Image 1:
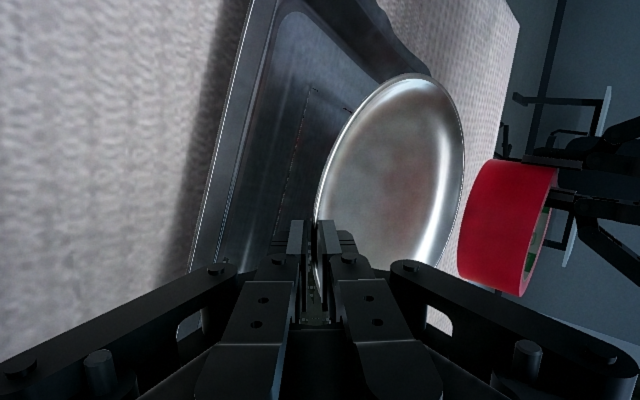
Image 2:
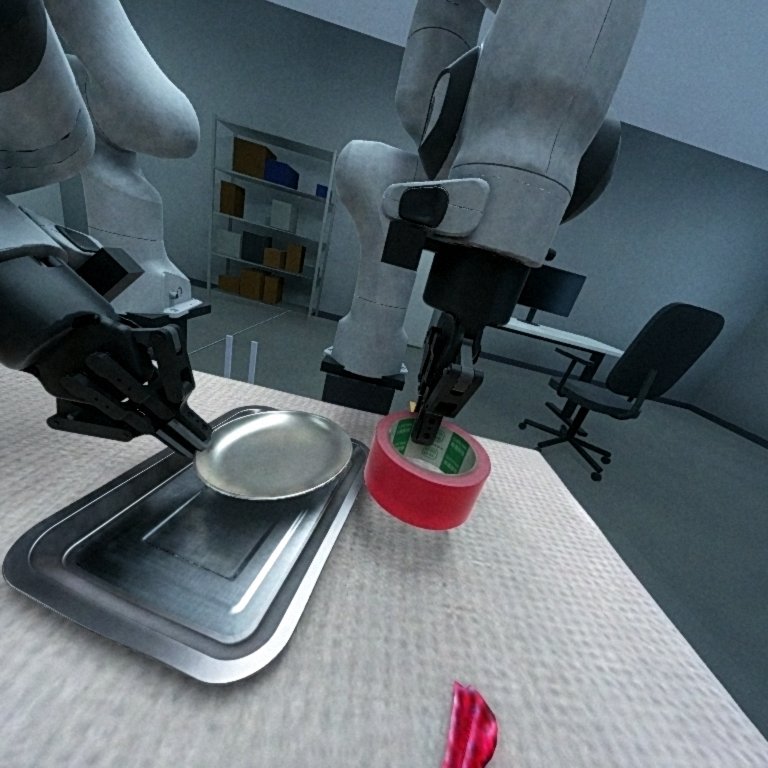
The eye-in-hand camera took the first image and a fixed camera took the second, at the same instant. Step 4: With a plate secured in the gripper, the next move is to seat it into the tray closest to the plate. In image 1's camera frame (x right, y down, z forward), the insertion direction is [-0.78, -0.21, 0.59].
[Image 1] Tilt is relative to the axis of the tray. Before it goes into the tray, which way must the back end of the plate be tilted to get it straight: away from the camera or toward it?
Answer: The back end must be tilted 7° away from the camera.

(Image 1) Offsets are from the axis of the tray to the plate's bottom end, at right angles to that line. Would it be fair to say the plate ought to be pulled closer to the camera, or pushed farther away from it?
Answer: pulled

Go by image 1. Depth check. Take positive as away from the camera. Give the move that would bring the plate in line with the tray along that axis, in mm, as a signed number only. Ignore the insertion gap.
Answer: -10.4

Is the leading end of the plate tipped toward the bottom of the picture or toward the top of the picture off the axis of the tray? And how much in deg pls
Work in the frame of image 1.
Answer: up, 2°

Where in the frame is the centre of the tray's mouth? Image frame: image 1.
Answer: [335, 236]

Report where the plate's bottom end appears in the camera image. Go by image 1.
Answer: [386, 202]

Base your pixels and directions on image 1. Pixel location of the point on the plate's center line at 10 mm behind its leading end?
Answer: [401, 206]

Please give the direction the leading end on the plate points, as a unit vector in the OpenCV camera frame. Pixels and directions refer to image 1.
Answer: [-0.70, -0.22, 0.68]

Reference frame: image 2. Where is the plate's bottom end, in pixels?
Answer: [279, 456]

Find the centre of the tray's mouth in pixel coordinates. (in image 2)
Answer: [249, 485]

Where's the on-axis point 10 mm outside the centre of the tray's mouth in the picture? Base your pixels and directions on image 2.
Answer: [250, 476]

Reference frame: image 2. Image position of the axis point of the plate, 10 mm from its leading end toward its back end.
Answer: [279, 447]

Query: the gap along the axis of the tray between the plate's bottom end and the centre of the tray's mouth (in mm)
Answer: 20.5 mm

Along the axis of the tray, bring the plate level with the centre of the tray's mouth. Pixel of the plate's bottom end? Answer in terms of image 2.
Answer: [276, 472]

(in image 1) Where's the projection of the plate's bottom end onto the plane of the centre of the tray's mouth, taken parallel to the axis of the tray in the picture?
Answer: [356, 195]
